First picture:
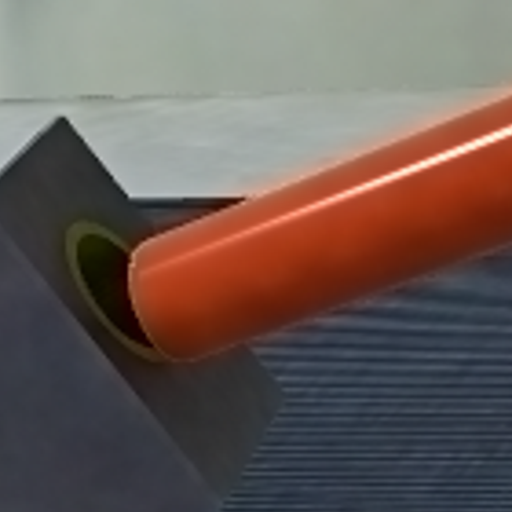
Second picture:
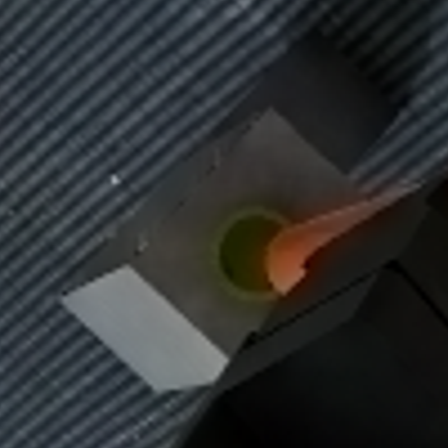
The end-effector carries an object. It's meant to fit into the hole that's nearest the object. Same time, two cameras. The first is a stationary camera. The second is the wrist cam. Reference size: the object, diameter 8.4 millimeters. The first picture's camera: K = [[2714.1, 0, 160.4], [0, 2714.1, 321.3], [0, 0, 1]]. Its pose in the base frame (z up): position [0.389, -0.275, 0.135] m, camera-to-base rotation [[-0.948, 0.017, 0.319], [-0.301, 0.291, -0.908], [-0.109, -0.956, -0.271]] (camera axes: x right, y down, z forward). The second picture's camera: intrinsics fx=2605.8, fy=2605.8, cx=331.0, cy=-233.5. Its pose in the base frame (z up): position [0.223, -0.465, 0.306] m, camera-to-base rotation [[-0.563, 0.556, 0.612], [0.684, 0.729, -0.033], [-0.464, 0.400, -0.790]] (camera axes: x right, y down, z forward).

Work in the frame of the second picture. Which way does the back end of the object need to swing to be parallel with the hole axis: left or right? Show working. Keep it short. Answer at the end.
Leading end at (297, 263)
10 mm back along its center line: (335, 251)
If it were straight, that would be at (316, 256)
The difference has a component of 19.9 px right
At about 8.55 px/mm, that's 19.9 / 8.55 = 2.3 mm
Its back end leans asin(2.3 / 10) = 13° that way, so its leading end points left
Answer: Left
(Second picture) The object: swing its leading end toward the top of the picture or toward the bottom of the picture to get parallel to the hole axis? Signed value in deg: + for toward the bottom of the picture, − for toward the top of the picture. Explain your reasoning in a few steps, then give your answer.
Leading end at (297, 263)
10 mm back along its center line: (335, 251)
If it were straight, that would be at (316, 256)
The difference has a component of 5.5 px toward the top of the picture
At about 8.89 px/mm, that's 5.5 / 8.89 = 0.6 mm
Its back end leans asin(0.6 / 10) = 3° that way, so its leading end points toward the bottom of the picture
Answer: -3
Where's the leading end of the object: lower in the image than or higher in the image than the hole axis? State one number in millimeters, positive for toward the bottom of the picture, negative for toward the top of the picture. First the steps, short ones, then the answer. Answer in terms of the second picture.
Leading end at (297, 263), hole at (256, 254)
Gap along the axis ≈ 3.6 mm
Pushed straight in, it lands at (290, 265)
Its miss has a component of 10.3 px toward the bottom of the picture
Scale that way ≈ 8.55 px/mm
Offset = 10.3 / 8.55 = 1.2 mm
Answer: 1.2
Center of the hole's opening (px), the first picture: (122, 290)
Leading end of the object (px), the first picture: (165, 302)
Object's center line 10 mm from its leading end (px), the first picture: (293, 253)
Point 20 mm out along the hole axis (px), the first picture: (354, 123)
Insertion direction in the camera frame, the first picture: [-0.74, 0.53, 0.41]
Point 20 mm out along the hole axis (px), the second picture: (292, 240)
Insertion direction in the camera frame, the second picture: [-0.23, 0.26, 0.94]
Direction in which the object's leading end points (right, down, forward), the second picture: [-0.45, 0.29, 0.84]
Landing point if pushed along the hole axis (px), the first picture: (123, 332)
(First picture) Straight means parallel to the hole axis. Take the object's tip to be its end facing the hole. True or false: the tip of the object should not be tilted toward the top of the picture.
True
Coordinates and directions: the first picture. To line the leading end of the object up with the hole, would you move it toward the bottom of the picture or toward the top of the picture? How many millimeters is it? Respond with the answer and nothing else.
Up, 2.3 mm
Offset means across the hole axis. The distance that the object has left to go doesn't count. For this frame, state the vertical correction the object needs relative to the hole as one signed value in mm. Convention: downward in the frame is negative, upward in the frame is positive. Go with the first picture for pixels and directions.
+2.3 mm
